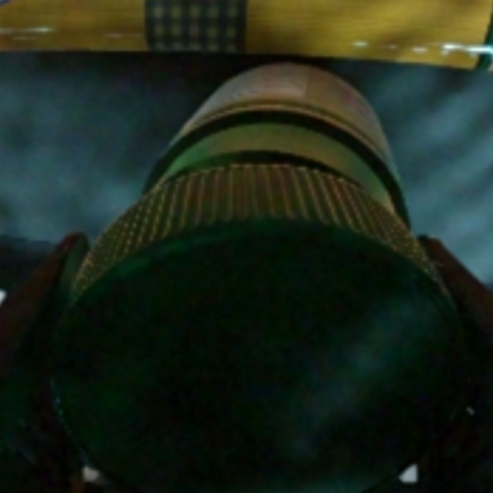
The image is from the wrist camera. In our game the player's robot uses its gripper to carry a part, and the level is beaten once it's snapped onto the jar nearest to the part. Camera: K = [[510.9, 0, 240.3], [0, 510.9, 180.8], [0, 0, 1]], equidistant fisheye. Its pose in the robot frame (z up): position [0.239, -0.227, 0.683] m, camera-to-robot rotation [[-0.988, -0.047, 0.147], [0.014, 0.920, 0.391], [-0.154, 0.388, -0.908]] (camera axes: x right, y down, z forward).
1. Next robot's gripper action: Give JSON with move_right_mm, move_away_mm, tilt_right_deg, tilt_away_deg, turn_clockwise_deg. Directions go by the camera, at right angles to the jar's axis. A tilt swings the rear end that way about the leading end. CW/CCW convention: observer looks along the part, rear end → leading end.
{"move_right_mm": -0.6, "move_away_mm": -0.7, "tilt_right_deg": -10, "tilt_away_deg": 4, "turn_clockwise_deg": 0}
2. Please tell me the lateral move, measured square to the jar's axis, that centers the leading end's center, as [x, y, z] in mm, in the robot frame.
[0.5, -0.8, 0.0]
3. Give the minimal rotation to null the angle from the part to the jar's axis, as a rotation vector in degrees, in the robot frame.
[-2, 10, 0]
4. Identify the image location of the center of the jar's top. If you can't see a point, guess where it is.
(262, 287)
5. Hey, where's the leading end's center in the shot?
(255, 338)
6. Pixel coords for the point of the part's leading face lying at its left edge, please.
(73, 313)
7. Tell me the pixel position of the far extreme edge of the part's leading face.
(232, 452)
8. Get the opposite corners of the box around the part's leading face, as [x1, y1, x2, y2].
[74, 164, 431, 451]
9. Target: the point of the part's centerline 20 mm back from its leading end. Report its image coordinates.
(261, 417)
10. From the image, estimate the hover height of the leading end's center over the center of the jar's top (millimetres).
15.2 mm
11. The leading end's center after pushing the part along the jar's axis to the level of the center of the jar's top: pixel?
(265, 291)
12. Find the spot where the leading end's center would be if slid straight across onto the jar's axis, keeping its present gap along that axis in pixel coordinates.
(253, 334)
